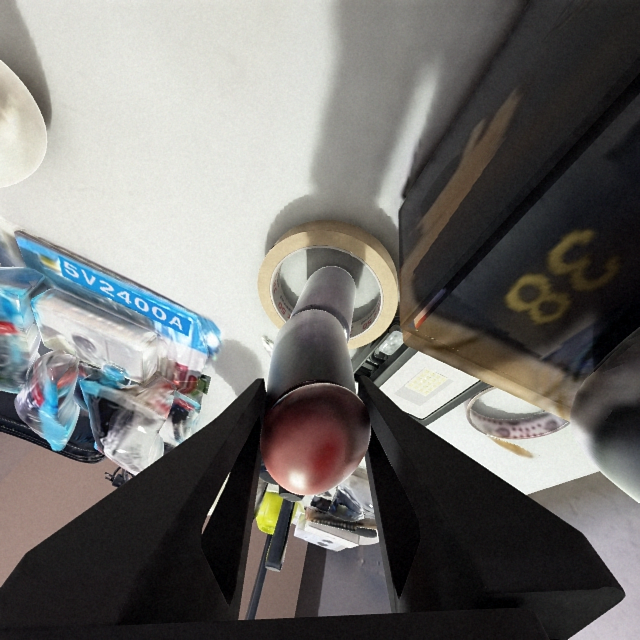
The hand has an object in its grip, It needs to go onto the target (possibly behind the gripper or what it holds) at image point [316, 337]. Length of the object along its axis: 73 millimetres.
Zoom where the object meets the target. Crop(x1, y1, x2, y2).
crop(180, 270, 470, 560)
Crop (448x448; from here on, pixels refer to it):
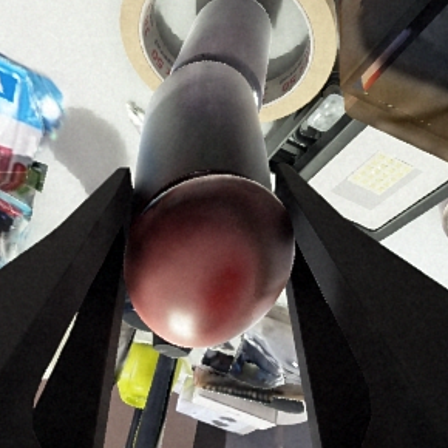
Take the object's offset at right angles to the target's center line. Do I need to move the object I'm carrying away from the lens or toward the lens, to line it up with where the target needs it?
I need to move it away from the lens.
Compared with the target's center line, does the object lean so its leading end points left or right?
Left
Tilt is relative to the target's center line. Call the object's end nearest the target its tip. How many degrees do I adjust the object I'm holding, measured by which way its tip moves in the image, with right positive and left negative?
9°
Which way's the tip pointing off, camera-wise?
Away from the camera.
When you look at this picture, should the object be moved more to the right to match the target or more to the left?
right
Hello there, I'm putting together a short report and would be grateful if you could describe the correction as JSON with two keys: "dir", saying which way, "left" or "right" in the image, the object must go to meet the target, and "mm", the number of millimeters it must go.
{"dir": "right", "mm": 1.7}
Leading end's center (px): [199, 124]
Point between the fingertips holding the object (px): [203, 183]
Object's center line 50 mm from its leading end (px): [201, 220]
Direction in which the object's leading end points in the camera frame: [-0.05, -0.37, 0.93]
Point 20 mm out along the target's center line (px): [199, 140]
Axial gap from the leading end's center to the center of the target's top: 17.4 mm
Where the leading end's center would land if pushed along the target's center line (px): [209, 93]
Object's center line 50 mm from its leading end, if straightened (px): [158, 254]
